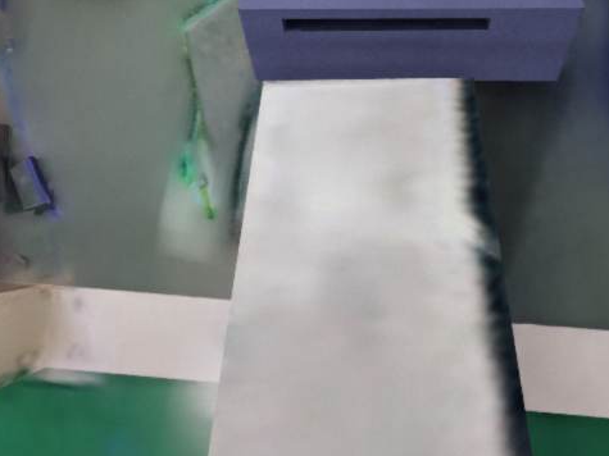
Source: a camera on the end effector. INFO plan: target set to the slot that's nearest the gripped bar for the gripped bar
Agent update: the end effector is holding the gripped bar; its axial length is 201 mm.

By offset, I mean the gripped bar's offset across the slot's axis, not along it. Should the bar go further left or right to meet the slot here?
right
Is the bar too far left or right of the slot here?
left
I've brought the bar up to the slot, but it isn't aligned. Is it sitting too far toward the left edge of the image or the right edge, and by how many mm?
The left edge, 6.1 mm
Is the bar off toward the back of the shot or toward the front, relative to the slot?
Toward the back
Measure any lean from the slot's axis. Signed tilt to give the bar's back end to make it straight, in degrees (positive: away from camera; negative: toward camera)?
-7°
